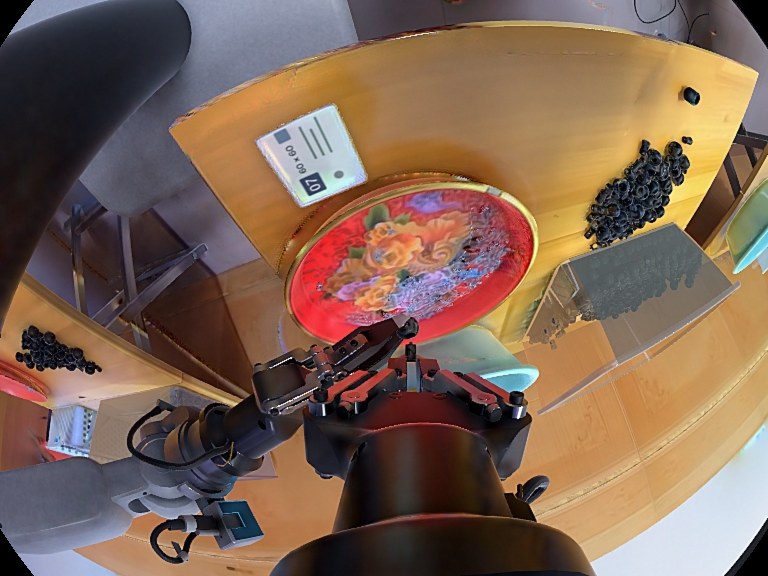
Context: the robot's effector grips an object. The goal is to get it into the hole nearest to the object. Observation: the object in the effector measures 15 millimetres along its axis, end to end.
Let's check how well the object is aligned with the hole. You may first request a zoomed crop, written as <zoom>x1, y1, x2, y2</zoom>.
<zoom>370, 310, 470, 410</zoom>
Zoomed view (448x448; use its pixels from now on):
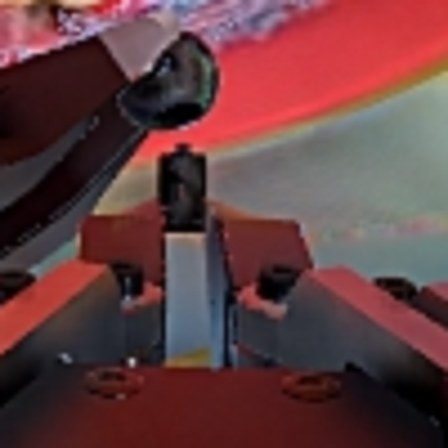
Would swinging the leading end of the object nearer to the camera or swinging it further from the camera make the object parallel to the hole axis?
Further
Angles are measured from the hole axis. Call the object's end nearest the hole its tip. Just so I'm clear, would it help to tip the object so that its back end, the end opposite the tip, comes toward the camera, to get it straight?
Yes
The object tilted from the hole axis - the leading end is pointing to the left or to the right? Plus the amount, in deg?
Right, 17°
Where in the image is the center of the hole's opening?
[176, 115]
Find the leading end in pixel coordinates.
[183, 143]
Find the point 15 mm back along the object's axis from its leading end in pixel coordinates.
[181, 233]
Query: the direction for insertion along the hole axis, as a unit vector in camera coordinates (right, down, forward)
[-0.21, -0.81, 0.55]
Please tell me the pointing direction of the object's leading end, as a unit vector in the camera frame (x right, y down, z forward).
[0.04, -0.95, 0.31]
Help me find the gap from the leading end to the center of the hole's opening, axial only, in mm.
4.2 mm
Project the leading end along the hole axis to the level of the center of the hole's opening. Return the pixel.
[177, 121]
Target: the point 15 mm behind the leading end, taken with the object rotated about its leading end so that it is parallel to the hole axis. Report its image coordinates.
[206, 225]
